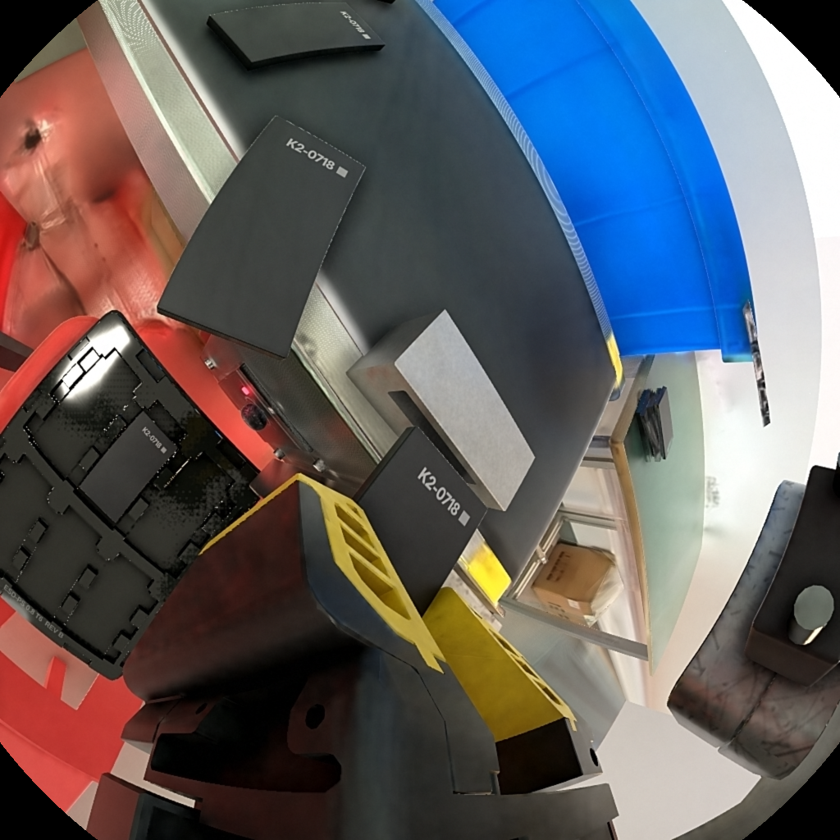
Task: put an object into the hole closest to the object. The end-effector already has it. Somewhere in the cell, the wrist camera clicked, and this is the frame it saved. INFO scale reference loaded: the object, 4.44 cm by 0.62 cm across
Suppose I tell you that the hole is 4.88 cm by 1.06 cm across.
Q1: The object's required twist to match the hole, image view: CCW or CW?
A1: CW
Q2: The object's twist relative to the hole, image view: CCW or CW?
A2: CCW
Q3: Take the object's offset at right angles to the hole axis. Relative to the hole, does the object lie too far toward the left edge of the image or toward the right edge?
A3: It lies too far toward the right edge.
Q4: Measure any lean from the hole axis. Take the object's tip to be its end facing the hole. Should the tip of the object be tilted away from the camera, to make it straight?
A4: No
